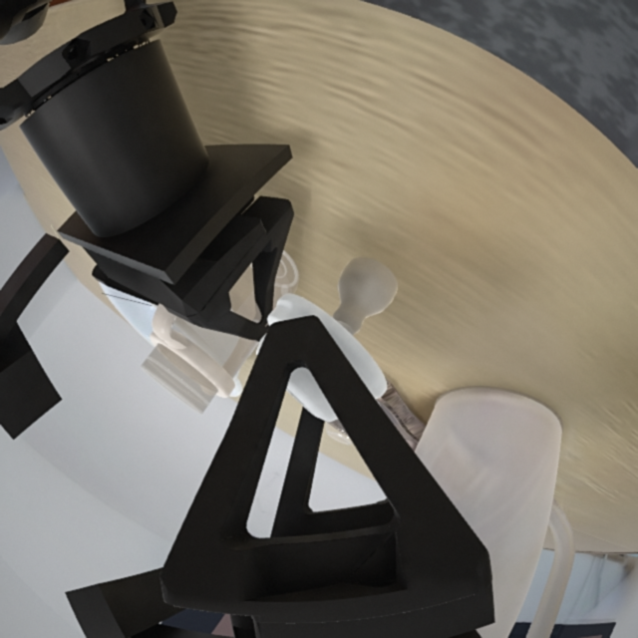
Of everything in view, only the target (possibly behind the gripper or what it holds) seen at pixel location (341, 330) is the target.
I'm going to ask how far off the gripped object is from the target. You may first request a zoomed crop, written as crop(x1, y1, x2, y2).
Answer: crop(210, 240, 420, 450)
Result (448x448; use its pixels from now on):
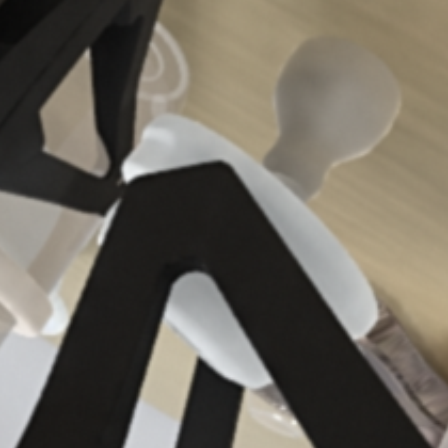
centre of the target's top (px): (281, 192)
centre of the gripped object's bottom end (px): (263, 223)
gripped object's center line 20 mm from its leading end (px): (183, 307)
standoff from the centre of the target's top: 8.3 mm
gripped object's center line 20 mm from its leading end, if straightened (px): (206, 319)
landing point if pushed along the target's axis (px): (284, 187)
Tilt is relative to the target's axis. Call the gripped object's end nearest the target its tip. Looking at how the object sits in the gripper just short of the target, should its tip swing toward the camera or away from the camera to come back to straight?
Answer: Its tip should swing 12° away from the camera.
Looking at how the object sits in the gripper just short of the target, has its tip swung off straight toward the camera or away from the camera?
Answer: Its tip has swung 12° toward the camera.
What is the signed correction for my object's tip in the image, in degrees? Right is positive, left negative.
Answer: -13°
